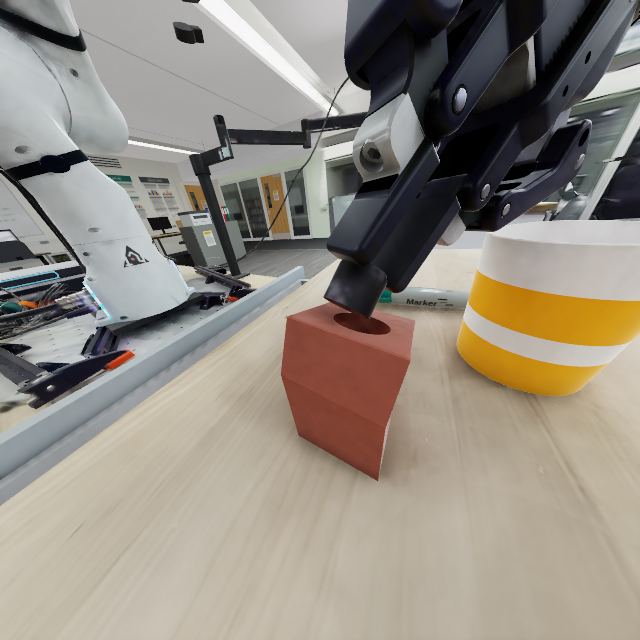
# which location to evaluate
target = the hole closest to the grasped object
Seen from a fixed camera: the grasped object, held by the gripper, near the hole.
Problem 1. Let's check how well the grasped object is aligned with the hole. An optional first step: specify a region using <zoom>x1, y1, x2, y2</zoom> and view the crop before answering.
<zoom>270, 200, 420, 350</zoom>
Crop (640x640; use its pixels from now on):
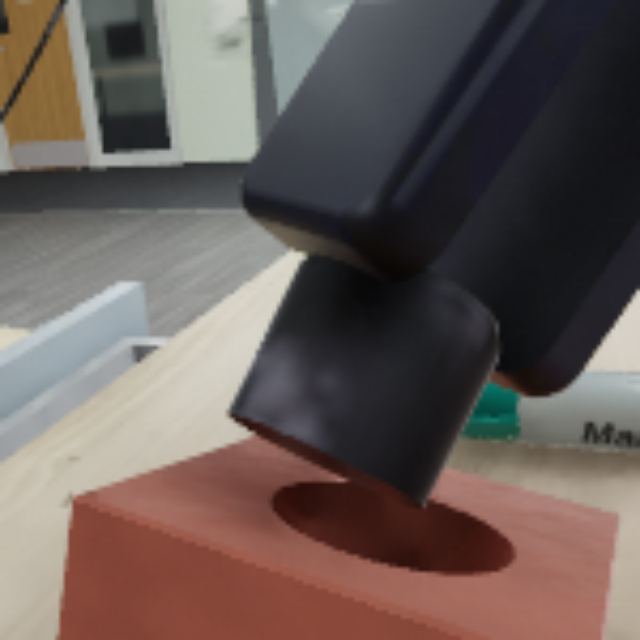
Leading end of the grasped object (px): [323, 461]
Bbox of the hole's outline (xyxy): [271, 481, 516, 575]
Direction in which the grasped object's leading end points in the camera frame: [-0.44, 0.90, 0.04]
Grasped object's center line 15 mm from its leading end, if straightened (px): [358, 297]
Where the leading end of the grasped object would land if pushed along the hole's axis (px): [312, 511]
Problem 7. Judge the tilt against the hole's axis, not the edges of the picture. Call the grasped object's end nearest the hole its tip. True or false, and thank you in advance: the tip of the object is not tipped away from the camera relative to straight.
True
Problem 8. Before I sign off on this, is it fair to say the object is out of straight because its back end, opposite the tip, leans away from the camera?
Yes
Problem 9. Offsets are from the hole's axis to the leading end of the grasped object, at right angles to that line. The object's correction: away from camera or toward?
Away from the camera.
